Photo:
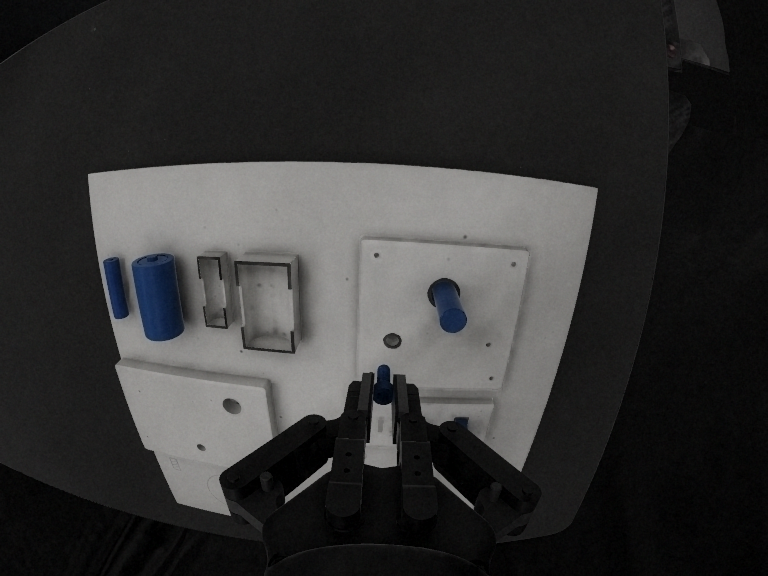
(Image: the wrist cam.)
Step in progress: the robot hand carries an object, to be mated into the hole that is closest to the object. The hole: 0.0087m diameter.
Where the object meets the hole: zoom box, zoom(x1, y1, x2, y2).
zoom(350, 320, 450, 420)
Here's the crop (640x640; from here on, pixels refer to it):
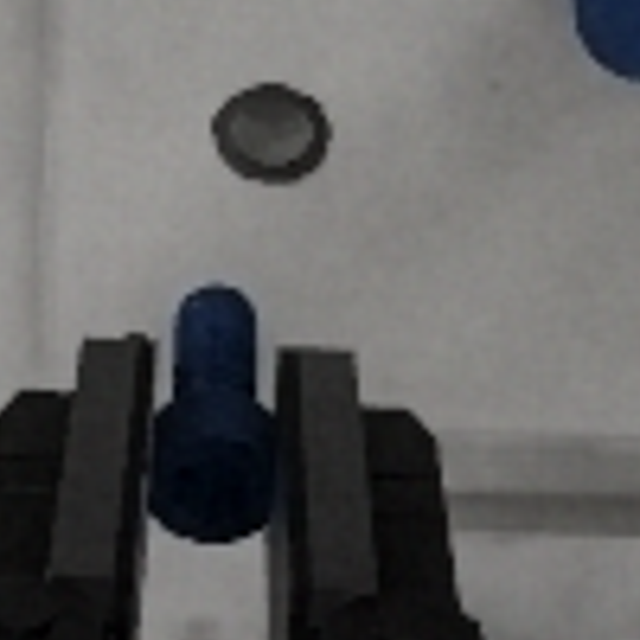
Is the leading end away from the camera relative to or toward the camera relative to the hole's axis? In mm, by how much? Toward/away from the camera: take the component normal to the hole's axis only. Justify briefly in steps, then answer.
Leading end at (216, 318), hole at (272, 134)
Gap along the axis ≈ 33.9 mm
Pushed straight in, it lands at (225, 146)
Its miss has a component of 13.2 px away from the camera
Scale that way ≈ 7.94 px/mm
Offset = 13.2 / 7.94 = 1.7 mm
So: away, 1.7 mm
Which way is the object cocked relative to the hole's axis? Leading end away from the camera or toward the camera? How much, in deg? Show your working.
Leading end at (216, 318)
20 mm back along its center line: (214, 440)
If it were straight, that would be at (210, 440)
The difference has a component of 0.2 px toward the camera
At about 8.79 px/mm, that's 0.2 / 8.79 = 0.0 mm
Its tail end leans asin(0.0 / 20) = 0° that way
So: 0°
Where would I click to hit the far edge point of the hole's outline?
(270, 169)
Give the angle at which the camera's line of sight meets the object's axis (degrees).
34°
